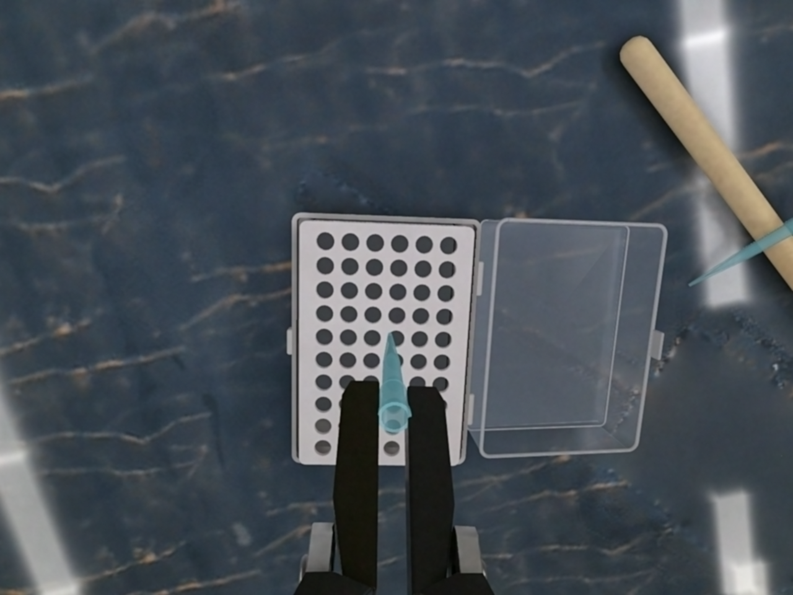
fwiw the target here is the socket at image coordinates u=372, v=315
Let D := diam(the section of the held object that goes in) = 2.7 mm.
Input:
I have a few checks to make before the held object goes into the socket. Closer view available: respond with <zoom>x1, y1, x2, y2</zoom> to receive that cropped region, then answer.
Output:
<zoom>340, 270, 440, 370</zoom>
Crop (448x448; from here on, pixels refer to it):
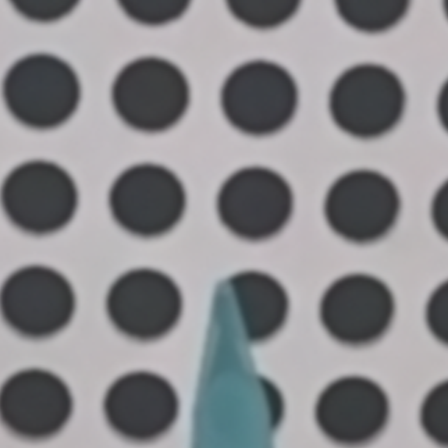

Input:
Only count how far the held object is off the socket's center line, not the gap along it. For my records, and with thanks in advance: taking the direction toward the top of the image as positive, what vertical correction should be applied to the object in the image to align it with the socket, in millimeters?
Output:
+5.6 mm

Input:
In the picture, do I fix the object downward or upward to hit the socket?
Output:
Fix it upward in the picture.

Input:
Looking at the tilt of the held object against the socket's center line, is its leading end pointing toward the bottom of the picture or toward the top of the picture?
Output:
Up
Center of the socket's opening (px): [147, 202]
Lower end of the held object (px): [222, 286]
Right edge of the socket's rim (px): [187, 201]
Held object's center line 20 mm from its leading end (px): [227, 365]
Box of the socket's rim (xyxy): [107, 162, 187, 240]
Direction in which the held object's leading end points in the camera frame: [-0.03, -0.25, 0.97]

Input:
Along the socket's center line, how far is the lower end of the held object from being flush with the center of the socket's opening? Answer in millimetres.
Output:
Hard to tell from nearly end-on: roughly 0 to 22 mm. A look from the side would help.
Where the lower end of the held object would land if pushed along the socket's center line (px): [218, 256]
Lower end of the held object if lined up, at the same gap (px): [147, 228]
